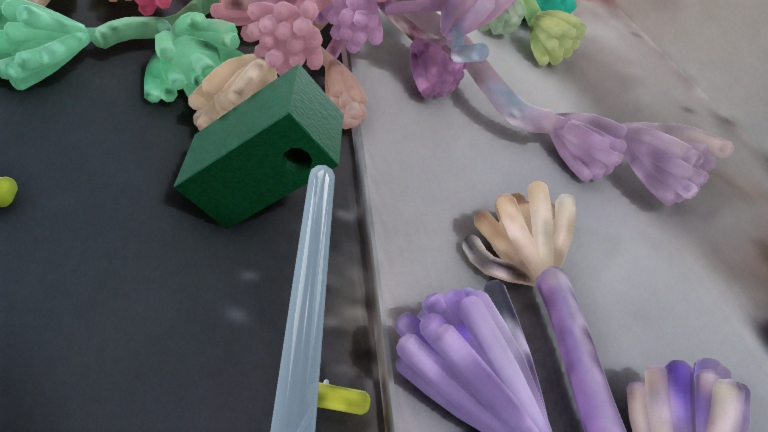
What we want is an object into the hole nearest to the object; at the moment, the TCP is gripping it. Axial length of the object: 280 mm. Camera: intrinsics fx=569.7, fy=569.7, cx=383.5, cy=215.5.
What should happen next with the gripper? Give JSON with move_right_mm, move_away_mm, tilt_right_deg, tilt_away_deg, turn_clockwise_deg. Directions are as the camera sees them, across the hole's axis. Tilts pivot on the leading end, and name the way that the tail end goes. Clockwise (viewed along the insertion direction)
{"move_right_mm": -7.2, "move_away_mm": -1.4, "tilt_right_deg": 0, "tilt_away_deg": 9, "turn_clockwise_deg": 0}
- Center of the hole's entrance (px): [297, 160]
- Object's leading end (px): [322, 171]
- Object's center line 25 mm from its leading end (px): [316, 224]
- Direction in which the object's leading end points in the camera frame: [-0.03, -0.56, 0.83]
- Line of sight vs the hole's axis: 38°
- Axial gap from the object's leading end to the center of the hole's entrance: 1.6 mm
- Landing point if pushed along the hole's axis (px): [322, 168]
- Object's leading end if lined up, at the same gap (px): [296, 163]
